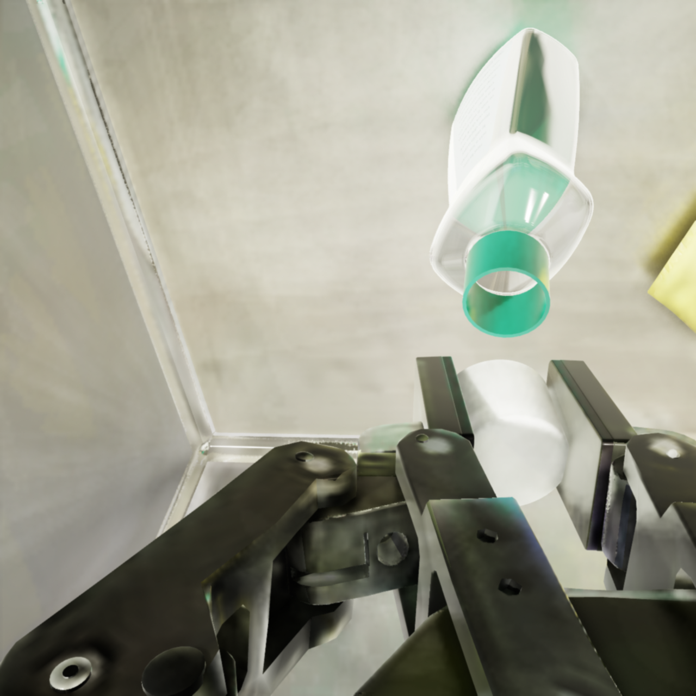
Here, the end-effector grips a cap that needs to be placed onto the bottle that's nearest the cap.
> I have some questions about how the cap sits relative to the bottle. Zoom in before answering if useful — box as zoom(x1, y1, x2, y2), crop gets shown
zoom(300, 210, 610, 520)
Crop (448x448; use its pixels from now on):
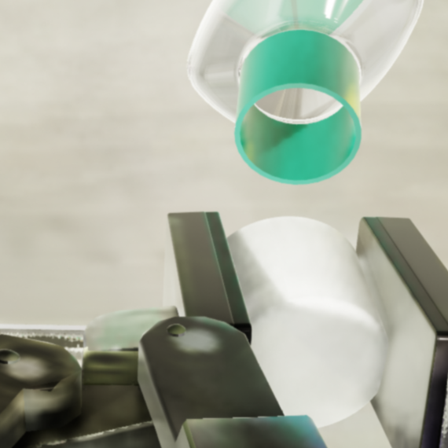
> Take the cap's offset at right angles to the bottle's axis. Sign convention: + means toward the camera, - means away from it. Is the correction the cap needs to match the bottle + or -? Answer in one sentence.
The correction is +.
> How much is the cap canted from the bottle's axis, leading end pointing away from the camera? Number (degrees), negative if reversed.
6
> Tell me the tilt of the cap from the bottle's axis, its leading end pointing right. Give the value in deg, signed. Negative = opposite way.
-11
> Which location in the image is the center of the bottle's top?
(297, 135)
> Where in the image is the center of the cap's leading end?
(279, 282)
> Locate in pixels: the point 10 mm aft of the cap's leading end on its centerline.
(292, 326)
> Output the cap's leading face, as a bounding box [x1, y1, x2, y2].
[199, 215, 360, 344]
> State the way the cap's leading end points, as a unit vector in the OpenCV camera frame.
[-0.02, -0.54, 0.84]
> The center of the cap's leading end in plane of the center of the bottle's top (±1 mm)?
no
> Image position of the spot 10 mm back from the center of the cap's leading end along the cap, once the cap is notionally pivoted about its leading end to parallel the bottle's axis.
(277, 332)
